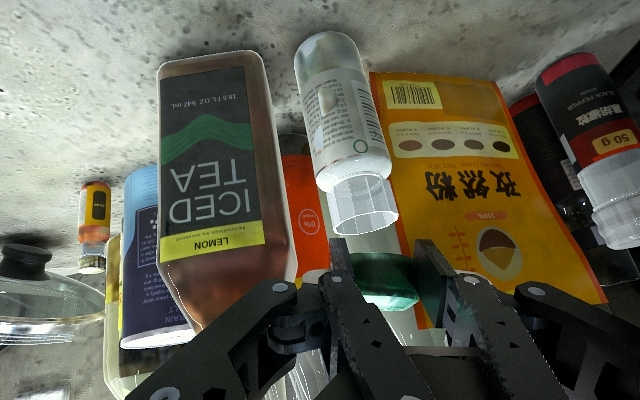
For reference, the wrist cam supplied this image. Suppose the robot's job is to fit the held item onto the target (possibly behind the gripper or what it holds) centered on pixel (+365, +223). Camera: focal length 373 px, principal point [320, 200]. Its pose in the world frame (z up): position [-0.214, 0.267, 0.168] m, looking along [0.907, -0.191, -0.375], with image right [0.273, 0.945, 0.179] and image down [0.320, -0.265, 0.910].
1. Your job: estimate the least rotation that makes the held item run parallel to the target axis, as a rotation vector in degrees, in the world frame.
[-13, 1, 0]
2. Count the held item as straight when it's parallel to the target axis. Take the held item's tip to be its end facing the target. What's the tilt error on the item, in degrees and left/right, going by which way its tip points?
12.9° right
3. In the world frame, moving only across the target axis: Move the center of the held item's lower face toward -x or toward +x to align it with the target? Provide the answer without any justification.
-x
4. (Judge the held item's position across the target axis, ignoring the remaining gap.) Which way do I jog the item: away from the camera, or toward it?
toward
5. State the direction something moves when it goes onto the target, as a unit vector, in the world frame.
[0.00, 0.00, -1.00]
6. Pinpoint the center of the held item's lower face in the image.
[374, 260]
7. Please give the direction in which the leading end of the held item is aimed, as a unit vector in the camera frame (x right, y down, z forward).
[0.04, -0.94, 0.33]
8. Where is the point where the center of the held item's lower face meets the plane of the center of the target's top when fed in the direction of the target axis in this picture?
[366, 225]
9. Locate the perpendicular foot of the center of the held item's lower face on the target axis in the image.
[374, 259]
